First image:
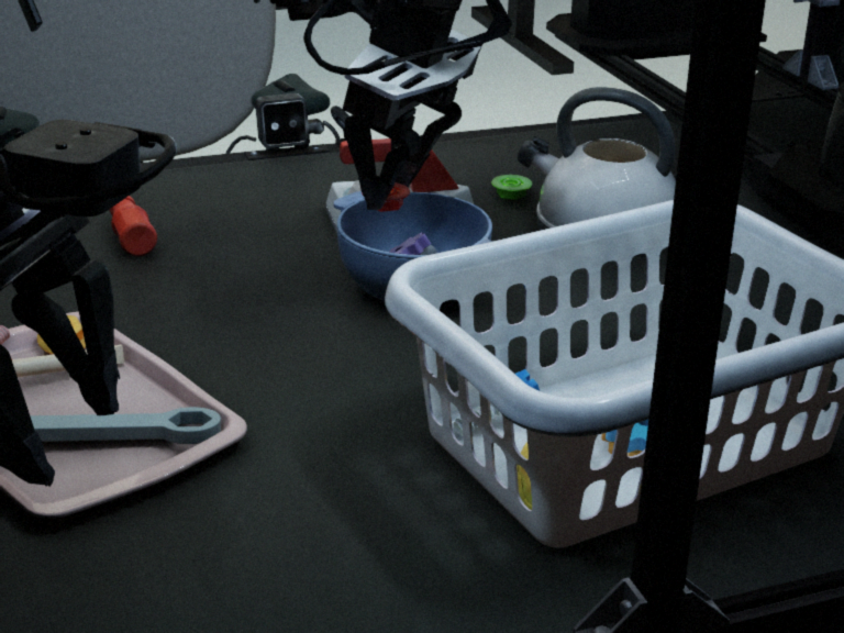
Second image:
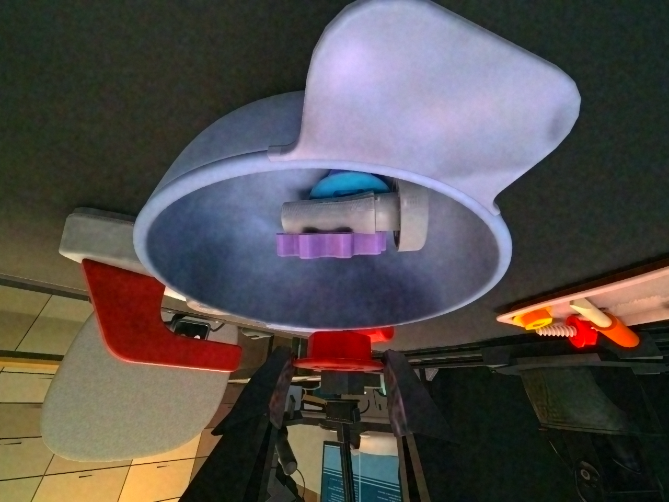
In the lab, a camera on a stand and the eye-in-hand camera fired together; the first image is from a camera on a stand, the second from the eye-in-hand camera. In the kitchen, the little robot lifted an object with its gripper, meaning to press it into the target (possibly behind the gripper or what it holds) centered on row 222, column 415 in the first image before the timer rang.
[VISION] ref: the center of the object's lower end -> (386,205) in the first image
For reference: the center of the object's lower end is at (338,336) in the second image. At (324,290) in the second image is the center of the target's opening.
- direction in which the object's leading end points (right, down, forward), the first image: [0.00, 0.89, 0.46]
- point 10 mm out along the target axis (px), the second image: (322,317)
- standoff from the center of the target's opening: 12.0 mm
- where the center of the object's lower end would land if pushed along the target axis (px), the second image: (339,309)
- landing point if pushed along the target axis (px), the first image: (386,219)
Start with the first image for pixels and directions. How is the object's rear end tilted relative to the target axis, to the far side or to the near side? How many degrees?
far side, 1 degree
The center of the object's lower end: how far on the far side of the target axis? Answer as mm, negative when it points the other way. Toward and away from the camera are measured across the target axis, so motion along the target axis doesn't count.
5.4
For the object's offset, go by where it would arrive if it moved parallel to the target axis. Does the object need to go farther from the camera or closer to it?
Closer to the camera, by 5.4 mm.
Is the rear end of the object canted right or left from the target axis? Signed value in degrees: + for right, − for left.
-1
